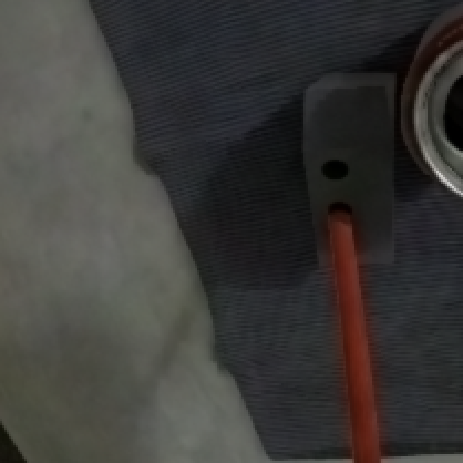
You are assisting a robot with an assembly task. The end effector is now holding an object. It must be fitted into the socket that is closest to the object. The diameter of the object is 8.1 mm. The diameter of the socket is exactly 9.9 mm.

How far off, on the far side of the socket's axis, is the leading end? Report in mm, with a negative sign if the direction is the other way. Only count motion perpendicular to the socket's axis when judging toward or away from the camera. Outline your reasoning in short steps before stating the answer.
Leading end at [338, 216], socket at [339, 211]
Gap along the axis ≈ 7.9 mm
Pushed straight in, it lands at [338, 203]
Its miss has a component of 8.1 px nearer to the camera
Scale that way ≈ 1.82 px/mm
Offset = 8.1 / 1.82 = 4.5 mm
Final answer: -4.5
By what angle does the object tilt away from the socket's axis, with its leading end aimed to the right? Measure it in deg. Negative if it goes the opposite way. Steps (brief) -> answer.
Leading end at [338, 216]
50 mm back along its center line: [351, 319]
If it were straight, that would be at [339, 321]
The difference has a component of 12.3 px to the right
At about 3.01 px/mm, that's 12.3 / 3.01 = 4.1 mm
Its back end leans asin(4.1 / 50) = 5° that way, so its leading end points to the left
Final answer: -5
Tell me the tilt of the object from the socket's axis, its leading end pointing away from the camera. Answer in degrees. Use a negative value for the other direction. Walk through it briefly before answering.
If it were straight, the object would be seen about 44° from end-on
It's seen about 44° from end-on
Its back end leans 44 - 44 = 0°
Final answer: 0
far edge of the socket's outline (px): [339, 219]
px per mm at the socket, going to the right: 2.6
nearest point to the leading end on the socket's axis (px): [339, 225]
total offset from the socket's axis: 4.4 mm
